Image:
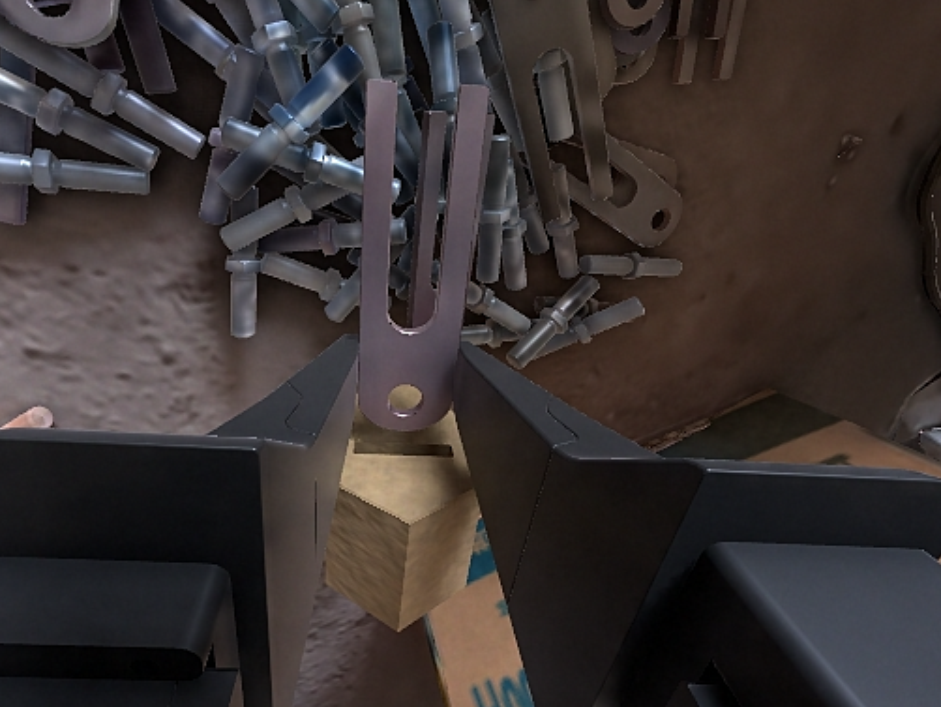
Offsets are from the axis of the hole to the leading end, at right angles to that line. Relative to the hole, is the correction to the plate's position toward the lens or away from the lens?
Toward the lens
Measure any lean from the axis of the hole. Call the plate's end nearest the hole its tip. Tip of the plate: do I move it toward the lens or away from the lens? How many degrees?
Away from the lens, 2°
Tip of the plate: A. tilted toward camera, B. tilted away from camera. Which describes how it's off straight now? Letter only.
A
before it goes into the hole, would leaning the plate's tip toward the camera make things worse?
yes
